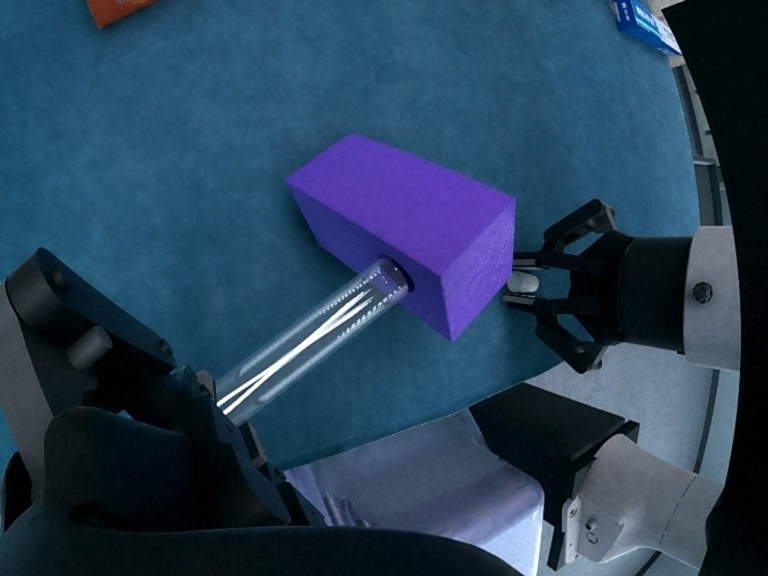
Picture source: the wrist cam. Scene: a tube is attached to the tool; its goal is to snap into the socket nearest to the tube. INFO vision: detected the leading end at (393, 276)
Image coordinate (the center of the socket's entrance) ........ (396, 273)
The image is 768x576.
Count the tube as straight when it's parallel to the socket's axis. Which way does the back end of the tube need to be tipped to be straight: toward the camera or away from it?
The back end needs to be tipped away from the camera.

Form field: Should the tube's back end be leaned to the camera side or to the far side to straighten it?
The back end should be leaned 5° to the far side.

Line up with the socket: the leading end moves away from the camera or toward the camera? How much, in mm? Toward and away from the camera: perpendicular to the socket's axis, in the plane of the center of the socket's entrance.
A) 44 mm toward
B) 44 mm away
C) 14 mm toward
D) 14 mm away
D

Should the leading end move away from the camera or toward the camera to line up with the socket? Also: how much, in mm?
away, 14 mm

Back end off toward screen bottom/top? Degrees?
Toward screen top, 5°

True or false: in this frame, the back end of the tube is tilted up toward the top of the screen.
True

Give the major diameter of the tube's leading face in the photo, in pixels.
44 px

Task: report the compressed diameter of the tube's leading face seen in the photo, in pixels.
17 px

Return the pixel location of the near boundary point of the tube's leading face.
(400, 270)

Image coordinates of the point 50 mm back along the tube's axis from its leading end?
(303, 345)

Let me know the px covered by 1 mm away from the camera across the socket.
0.7

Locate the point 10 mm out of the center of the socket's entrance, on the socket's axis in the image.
(381, 286)

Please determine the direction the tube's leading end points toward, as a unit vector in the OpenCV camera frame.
[0.74, -0.57, 0.35]

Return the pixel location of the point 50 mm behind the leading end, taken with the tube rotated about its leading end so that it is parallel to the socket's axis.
(310, 355)

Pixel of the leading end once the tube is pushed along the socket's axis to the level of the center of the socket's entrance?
(404, 266)
